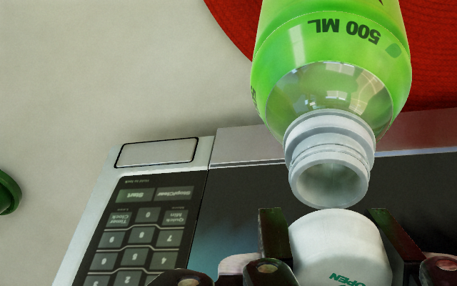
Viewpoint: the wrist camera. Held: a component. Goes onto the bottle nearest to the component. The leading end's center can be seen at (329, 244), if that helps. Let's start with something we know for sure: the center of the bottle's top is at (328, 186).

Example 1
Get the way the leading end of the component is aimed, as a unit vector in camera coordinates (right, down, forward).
[0.00, -0.57, 0.82]
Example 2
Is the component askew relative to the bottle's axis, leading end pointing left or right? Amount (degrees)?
Left, 9 deg
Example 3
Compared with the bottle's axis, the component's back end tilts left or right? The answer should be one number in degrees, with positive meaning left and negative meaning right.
-9
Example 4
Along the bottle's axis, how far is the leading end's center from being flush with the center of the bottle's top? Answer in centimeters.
2.5 cm
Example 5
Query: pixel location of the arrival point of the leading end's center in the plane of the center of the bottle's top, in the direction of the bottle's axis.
(328, 182)
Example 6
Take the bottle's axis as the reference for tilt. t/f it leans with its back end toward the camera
true
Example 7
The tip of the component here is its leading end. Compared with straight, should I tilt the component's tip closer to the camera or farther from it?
Closer to the camera.
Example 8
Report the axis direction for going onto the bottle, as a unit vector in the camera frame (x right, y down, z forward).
[0.13, -0.67, 0.73]
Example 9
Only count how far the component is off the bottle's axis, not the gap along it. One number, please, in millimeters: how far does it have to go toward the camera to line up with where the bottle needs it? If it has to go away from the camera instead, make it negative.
-2 mm
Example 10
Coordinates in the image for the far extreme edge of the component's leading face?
(330, 278)
